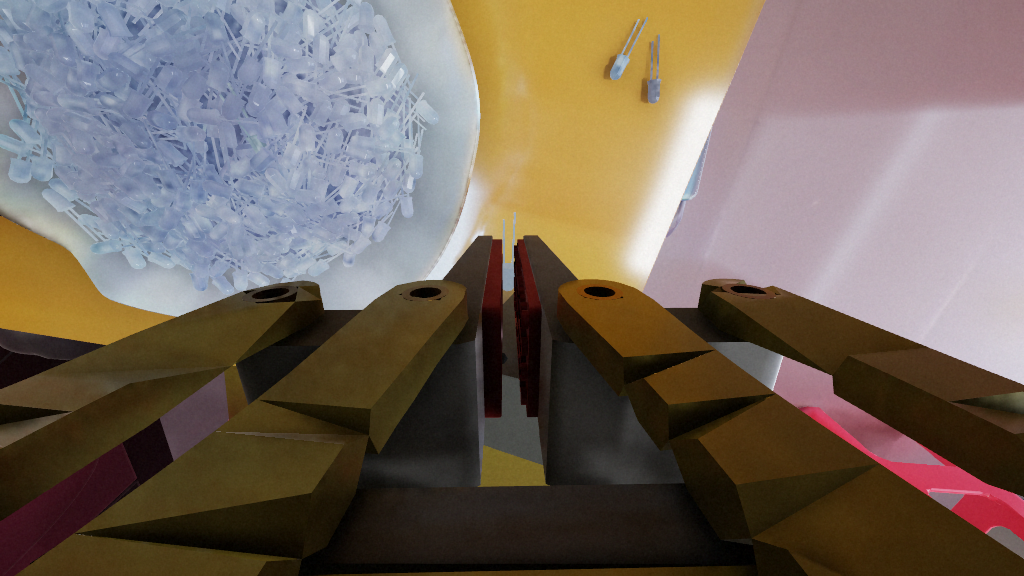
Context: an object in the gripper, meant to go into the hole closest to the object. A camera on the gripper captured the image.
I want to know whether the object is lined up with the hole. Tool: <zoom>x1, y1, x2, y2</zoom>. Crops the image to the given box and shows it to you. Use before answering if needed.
<zoom>370, 160, 610, 400</zoom>
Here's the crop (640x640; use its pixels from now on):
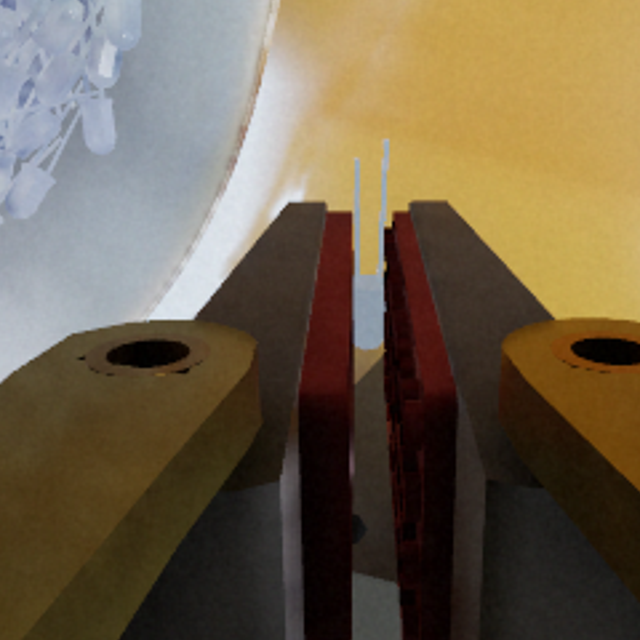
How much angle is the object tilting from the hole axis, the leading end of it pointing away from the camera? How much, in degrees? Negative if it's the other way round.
+1
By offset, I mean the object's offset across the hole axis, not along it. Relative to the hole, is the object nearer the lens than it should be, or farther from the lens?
Nearer
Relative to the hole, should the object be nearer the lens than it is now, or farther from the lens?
Farther
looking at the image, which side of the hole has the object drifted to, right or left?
right
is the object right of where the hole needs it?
yes
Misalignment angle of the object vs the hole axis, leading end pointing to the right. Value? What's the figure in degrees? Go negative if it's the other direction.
-1
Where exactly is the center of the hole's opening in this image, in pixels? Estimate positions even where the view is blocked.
(334, 528)
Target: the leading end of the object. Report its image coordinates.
(366, 348)
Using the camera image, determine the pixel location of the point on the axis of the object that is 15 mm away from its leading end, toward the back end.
(370, 228)
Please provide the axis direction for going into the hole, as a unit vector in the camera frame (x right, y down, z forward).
[-0.02, 0.92, 0.39]
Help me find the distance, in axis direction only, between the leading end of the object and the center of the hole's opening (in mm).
29.5 mm
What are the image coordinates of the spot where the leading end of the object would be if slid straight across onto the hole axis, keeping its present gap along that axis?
(335, 332)
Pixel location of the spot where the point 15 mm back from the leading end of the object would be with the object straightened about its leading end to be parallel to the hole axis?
(368, 228)
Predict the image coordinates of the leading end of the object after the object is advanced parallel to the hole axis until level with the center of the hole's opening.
(362, 549)
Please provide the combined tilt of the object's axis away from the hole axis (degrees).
1 degree
